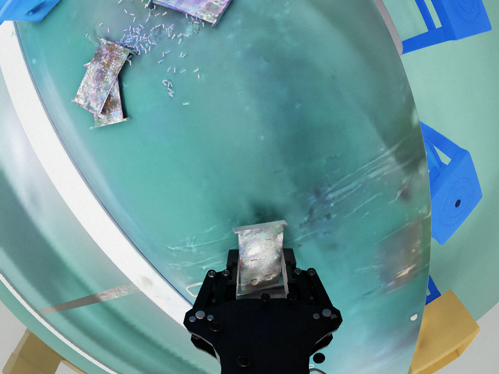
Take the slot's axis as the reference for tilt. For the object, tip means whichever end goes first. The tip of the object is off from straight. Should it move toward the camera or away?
away

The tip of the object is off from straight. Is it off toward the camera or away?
toward

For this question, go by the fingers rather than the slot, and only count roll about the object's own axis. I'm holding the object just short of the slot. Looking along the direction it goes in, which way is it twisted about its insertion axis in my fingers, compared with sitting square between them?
Counterclockwise

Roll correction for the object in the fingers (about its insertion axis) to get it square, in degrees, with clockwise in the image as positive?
16°

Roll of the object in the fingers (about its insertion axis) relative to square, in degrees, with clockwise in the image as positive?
-16°

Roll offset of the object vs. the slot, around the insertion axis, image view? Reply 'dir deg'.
ccw 15

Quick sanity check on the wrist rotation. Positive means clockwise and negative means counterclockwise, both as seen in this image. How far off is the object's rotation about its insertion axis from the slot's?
-15°

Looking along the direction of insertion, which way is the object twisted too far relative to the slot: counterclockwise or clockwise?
counterclockwise
